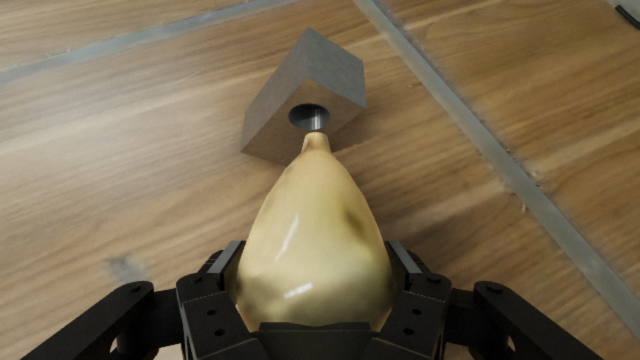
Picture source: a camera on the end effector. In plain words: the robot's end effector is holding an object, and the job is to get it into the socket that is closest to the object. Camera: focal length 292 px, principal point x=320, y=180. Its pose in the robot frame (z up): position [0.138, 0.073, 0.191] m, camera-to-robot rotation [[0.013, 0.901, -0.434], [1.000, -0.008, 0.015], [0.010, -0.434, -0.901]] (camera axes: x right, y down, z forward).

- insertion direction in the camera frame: [0.00, -0.90, 0.43]
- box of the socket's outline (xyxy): [288, 103, 330, 129]
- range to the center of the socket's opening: 16.6 cm
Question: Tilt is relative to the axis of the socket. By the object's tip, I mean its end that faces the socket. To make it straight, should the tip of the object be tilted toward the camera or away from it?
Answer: The tip should be tilted 8° away from the camera.
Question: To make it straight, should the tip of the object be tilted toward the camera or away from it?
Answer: The tip should be tilted 8° away from the camera.
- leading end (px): x=316, y=135
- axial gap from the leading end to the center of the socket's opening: 1.2 cm
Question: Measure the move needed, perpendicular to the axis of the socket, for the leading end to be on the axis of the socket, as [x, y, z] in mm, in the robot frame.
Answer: [-0.1, -3.9, 0.0]
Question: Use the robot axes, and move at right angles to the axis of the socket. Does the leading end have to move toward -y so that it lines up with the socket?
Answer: yes
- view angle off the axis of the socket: 52 degrees
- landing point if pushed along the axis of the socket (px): x=316, y=117
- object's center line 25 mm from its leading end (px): x=315, y=180
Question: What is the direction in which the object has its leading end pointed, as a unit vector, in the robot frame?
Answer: [-0.99, 0.02, 0.13]
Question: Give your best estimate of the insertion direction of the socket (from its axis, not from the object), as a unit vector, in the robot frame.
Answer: [-1.00, 0.01, 0.00]
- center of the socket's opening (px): x=309, y=117
